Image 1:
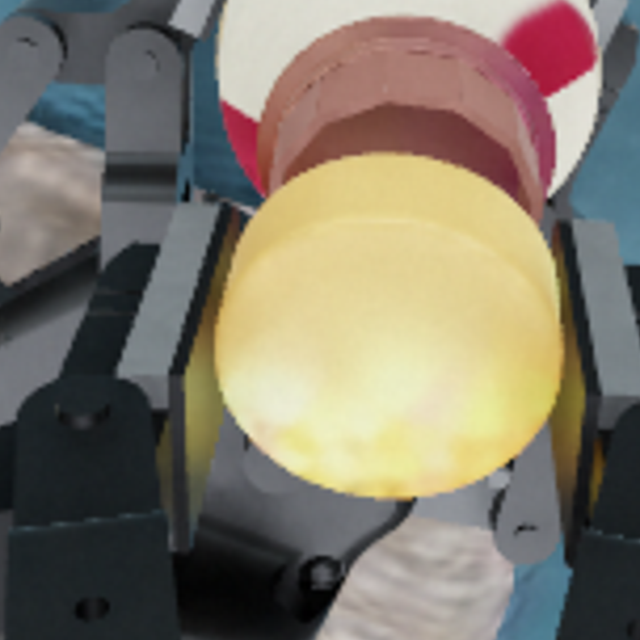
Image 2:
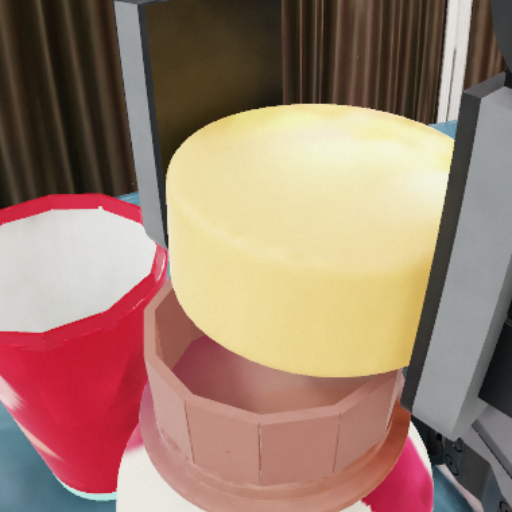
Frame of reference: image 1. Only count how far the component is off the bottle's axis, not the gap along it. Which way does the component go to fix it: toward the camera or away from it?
Toward the camera, 7.5 mm.
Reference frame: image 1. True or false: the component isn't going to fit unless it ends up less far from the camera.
True
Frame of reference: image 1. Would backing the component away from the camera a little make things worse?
Yes
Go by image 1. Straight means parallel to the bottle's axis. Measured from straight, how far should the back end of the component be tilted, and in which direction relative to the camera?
2.7°, toward the camera
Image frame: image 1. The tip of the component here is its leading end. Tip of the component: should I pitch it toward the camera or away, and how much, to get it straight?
Away, 2.7°
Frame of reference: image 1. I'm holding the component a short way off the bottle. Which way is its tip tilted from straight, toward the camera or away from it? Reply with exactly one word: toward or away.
toward
